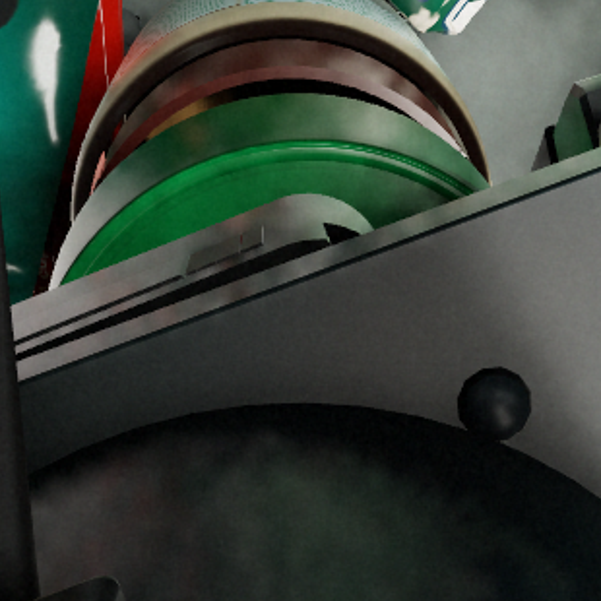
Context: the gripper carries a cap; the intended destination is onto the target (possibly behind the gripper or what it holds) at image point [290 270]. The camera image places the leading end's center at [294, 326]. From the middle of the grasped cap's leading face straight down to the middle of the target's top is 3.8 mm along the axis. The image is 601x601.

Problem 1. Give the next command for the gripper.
Move the cap 0.7 cm toward the viewer. Then slide it straight on.
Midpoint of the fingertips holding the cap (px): [305, 371]
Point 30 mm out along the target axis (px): [298, 365]
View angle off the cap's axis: 25 degrees
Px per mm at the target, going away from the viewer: 6.6
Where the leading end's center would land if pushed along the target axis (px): [293, 315]
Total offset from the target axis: 0.7 cm
